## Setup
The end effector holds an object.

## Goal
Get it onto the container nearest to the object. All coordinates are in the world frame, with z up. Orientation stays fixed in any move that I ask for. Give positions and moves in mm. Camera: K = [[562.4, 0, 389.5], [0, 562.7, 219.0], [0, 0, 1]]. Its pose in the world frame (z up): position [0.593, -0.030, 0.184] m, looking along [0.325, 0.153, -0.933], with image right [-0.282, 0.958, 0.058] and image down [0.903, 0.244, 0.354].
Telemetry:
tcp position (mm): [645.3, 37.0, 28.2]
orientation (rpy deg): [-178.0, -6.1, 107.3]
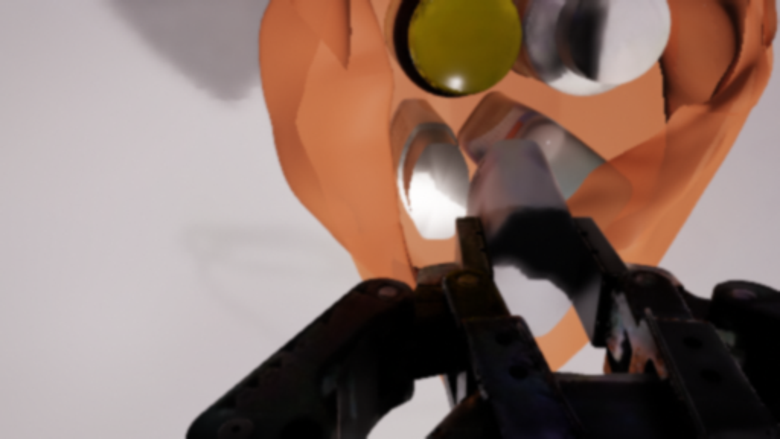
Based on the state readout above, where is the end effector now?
[645.3, 37.0, 28.2]

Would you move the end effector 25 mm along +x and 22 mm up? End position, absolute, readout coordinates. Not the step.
[670.3, 37.0, 50.2]

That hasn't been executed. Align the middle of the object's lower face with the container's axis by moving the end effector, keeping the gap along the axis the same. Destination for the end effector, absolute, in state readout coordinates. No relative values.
[657.3, 20.1, 28.2]
